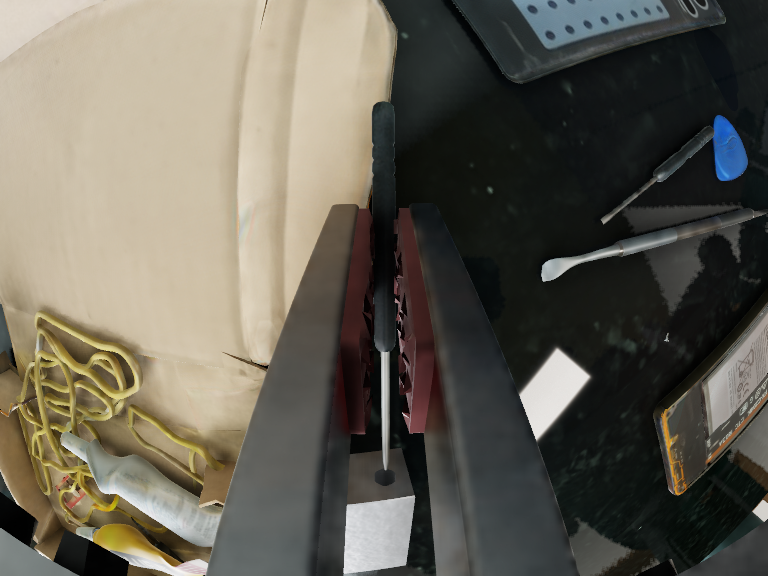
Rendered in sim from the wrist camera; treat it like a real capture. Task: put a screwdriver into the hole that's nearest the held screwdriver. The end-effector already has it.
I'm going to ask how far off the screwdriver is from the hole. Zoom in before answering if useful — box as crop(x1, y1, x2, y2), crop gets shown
crop(290, 340, 480, 530)
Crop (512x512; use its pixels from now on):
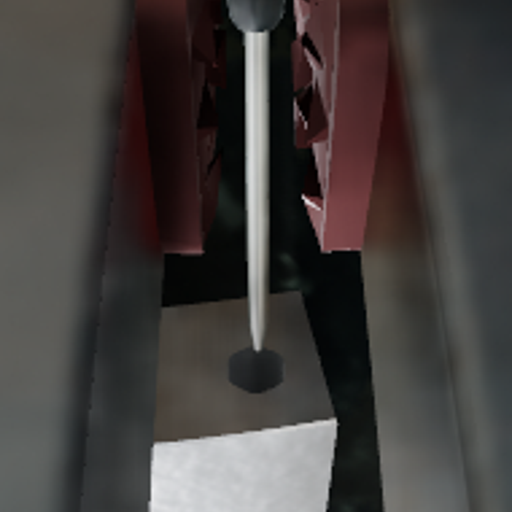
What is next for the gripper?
Swing the screwdriver's back end 16.9° toward the camera, pivoting on its leading end. Shift the screwdriver 1.7 mm toward the camera. Then slide it straight in.
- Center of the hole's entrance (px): (256, 369)
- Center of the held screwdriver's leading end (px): (258, 348)
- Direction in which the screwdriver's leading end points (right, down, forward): [0.01, 0.99, 0.16]
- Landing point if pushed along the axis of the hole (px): (258, 354)
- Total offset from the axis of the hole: 1.7 mm
